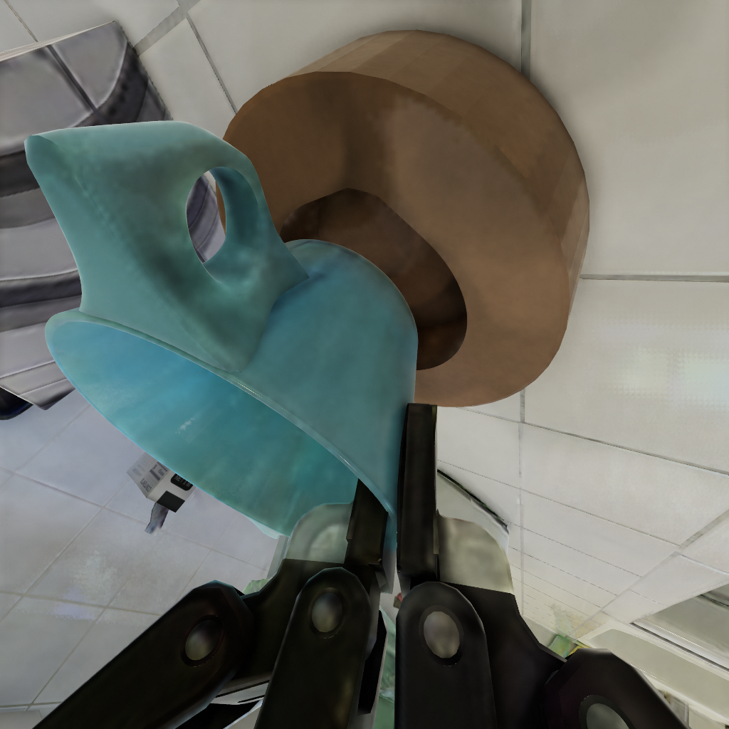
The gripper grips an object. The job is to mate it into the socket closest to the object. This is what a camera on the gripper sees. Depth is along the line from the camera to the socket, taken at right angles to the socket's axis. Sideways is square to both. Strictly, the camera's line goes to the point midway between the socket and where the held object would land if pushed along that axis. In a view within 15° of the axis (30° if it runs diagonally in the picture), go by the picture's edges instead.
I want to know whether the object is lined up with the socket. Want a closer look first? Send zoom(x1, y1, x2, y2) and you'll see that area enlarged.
zoom(160, 40, 610, 490)
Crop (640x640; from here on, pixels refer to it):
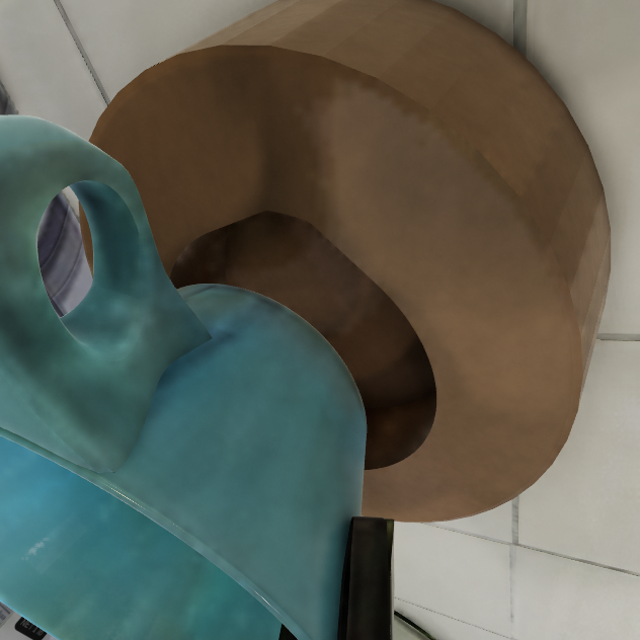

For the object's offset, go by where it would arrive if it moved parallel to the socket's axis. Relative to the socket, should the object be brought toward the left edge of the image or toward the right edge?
It should be brought toward the right edge.

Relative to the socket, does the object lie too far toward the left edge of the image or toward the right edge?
It lies too far toward the left edge.

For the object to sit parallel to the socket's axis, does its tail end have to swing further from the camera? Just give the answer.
Yes

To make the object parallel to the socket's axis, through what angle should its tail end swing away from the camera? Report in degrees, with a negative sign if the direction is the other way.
+11

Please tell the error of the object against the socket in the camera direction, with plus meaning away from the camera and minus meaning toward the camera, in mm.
+5 mm
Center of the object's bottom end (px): [249, 401]
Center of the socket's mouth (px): [290, 373]
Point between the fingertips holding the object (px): [349, 546]
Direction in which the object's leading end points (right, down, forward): [0.39, -0.67, 0.63]
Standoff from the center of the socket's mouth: 12 mm
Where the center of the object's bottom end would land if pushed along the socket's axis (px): [271, 372]
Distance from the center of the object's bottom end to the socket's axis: 7 mm
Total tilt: 11°
